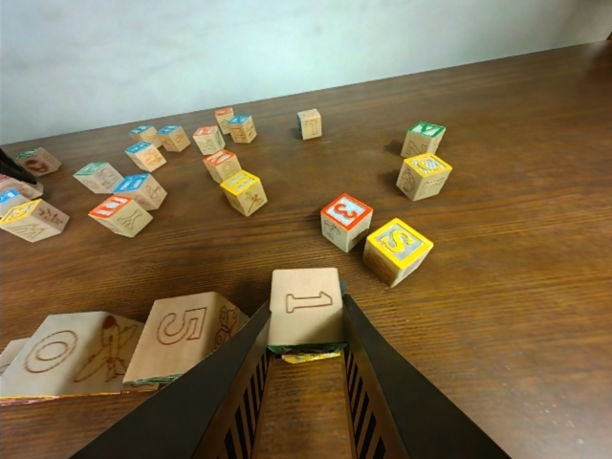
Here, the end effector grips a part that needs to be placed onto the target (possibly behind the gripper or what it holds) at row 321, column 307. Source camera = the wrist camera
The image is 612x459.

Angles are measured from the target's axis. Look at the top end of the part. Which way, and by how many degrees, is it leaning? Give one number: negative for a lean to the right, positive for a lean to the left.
-6°
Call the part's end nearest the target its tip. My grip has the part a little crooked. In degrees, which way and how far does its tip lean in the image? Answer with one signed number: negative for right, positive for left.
6°
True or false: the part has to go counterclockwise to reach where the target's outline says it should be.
True.
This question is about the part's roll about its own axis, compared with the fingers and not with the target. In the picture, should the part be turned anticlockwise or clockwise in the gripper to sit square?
clockwise
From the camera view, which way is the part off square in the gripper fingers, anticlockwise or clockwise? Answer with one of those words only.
anticlockwise
